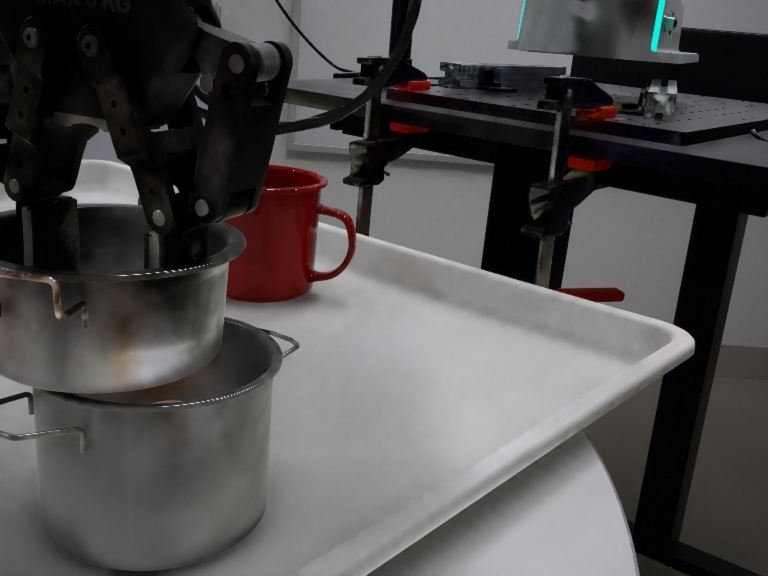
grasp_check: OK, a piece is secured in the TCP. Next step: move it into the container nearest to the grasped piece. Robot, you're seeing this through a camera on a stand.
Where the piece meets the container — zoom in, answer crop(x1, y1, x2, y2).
crop(0, 0, 460, 460)
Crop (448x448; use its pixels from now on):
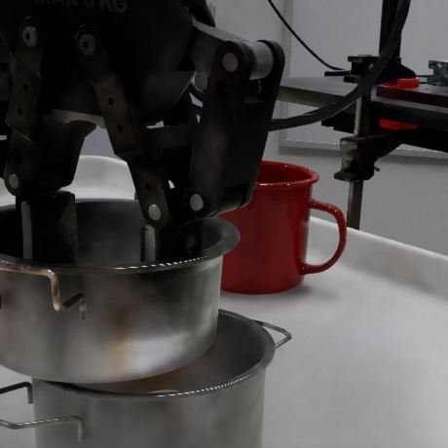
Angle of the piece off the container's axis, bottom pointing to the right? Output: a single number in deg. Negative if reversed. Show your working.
Bottom at (103, 340)
30 mm back along its center line: (102, 266)
If it were straight, that would be at (101, 266)
The difference has a component of 0.5 px to the right
At about 2.79 px/mm, that's 0.5 / 2.79 = 0.2 mm
Its upper end leans asin(0.2 / 30) = 0° that way
Answer: 0
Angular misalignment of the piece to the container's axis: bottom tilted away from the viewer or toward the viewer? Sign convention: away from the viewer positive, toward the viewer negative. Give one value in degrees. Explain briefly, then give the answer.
If it were straight, the piece would be seen about 68° from end-on
It's seen about 68° from end-on
Its upper end leans 68 - 68 = 0°
Answer: 0
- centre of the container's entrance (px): (152, 342)
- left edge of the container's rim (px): (31, 346)
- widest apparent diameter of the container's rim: 235 px
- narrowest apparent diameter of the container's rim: 88 px
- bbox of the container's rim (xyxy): [31, 303, 266, 392]
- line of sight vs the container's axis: 67 deg
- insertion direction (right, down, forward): [-0.08, 0.95, 0.31]
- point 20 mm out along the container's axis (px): (152, 294)
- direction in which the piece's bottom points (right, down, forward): [-0.08, 0.95, 0.30]
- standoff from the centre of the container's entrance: 1.6 mm
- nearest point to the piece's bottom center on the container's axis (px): (152, 338)
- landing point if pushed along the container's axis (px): (103, 344)
